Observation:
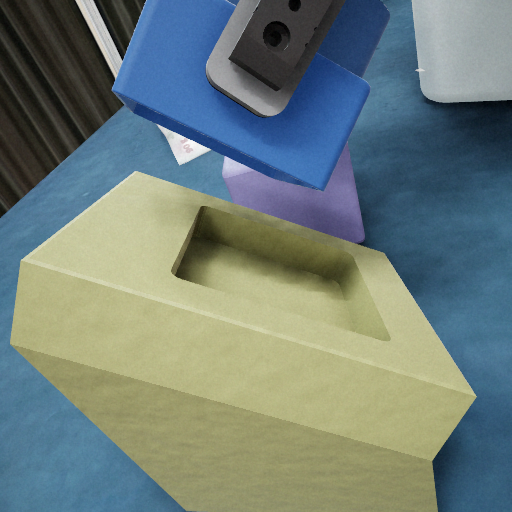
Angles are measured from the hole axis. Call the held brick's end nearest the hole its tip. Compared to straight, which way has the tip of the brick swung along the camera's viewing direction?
Toward the camera
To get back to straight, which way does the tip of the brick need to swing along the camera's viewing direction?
Away from the camera
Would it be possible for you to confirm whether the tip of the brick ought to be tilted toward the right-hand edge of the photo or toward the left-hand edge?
It ought to be tilted toward the right-hand edge.
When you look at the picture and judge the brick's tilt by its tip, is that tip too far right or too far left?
The tip is too far left.
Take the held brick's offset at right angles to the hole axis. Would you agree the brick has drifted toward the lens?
No
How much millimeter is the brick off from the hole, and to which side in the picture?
34.2 mm to the left
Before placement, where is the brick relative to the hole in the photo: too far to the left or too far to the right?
It's too far to the left.
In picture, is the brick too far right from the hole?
No
